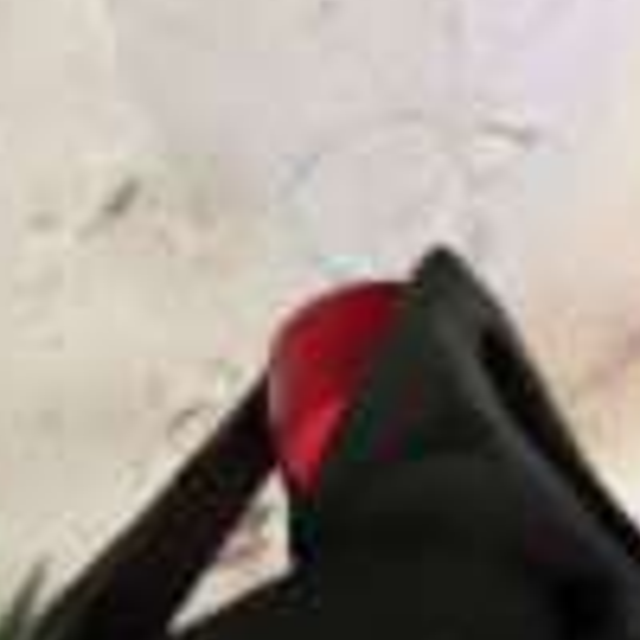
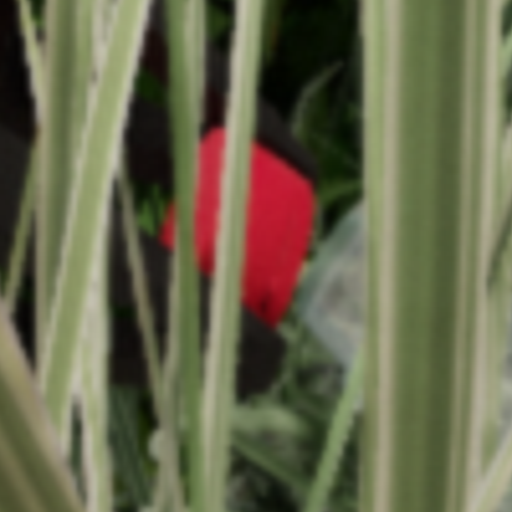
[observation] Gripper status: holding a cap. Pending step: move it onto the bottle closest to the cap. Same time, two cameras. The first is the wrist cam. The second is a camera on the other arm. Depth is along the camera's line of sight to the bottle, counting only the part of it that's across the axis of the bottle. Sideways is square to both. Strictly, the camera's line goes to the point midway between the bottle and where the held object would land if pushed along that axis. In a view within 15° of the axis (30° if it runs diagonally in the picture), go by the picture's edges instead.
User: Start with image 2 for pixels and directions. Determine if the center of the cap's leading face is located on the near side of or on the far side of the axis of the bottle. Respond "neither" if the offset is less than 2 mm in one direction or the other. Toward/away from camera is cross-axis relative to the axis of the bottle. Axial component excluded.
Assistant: Near side
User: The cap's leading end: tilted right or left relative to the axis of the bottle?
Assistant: Right
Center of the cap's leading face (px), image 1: (371, 351)
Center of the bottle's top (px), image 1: (415, 264)
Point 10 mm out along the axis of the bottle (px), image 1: (440, 311)
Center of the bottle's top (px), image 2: (340, 258)
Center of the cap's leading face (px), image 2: (271, 274)
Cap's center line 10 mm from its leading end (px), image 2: (225, 242)
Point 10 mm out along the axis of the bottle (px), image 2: (301, 214)
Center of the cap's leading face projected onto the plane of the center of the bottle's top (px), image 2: (309, 317)
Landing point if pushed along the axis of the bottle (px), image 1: (348, 304)
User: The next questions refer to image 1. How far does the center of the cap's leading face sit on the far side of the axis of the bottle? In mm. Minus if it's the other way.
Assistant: 1
